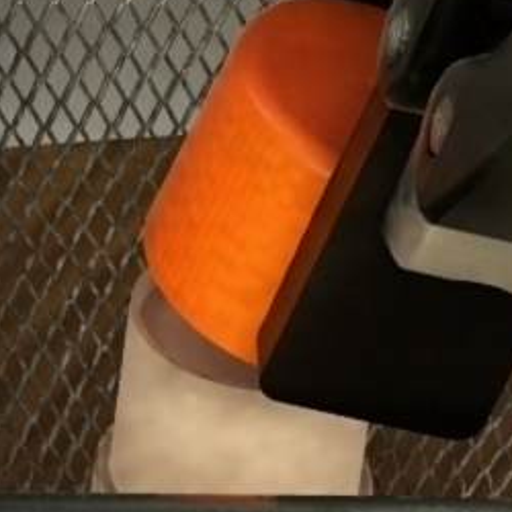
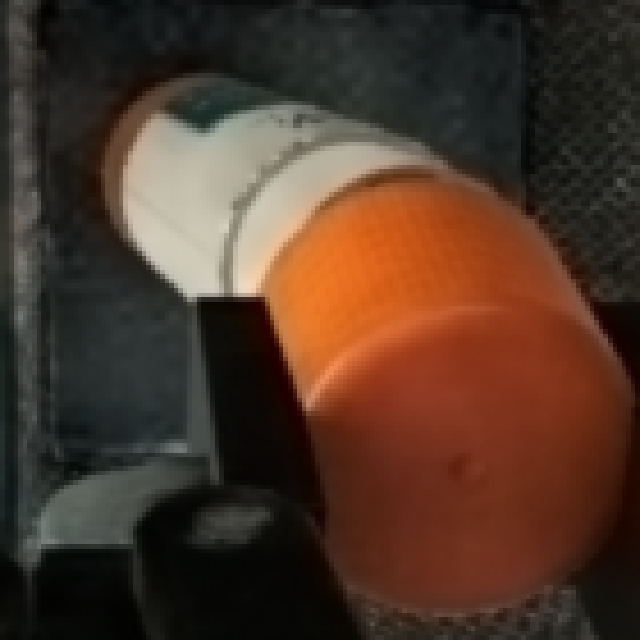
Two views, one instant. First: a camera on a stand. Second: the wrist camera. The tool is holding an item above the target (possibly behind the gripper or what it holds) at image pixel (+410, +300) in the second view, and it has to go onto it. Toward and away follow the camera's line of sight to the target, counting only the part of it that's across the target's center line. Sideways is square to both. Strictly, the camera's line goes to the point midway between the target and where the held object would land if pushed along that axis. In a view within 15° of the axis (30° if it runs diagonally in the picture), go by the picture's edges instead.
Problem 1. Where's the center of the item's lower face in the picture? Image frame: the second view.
[410, 330]
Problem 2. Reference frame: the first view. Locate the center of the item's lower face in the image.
[281, 278]
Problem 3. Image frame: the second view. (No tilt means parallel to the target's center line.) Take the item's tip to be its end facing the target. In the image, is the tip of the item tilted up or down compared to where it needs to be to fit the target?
up
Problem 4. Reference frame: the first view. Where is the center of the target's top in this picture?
[256, 313]
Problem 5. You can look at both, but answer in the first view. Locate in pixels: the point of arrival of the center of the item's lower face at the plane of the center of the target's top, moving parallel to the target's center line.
[275, 324]
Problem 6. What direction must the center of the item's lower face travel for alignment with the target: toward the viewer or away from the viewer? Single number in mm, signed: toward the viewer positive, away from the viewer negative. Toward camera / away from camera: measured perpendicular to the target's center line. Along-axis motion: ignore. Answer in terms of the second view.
-0.5
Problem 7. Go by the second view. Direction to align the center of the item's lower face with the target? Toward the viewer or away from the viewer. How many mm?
0.5 mm away
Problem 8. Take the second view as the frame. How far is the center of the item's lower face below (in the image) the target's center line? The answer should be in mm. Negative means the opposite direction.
2.2
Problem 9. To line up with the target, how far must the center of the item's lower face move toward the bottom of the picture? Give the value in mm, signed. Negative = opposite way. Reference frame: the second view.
-2.2
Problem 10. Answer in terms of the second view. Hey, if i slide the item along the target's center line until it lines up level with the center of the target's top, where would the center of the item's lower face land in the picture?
[392, 319]
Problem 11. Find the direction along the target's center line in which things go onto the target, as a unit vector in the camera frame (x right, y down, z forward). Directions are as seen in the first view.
[-0.13, 0.81, 0.57]
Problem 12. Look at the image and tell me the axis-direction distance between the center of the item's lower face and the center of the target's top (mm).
5.4
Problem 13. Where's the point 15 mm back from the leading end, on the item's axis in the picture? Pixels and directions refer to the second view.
[442, 411]
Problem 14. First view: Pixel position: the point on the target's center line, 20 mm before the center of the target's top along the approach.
[279, 139]
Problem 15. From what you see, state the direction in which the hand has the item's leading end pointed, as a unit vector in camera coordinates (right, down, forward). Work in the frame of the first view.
[-0.39, 0.71, 0.59]
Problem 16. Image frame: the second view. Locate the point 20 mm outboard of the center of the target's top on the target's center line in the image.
[484, 342]
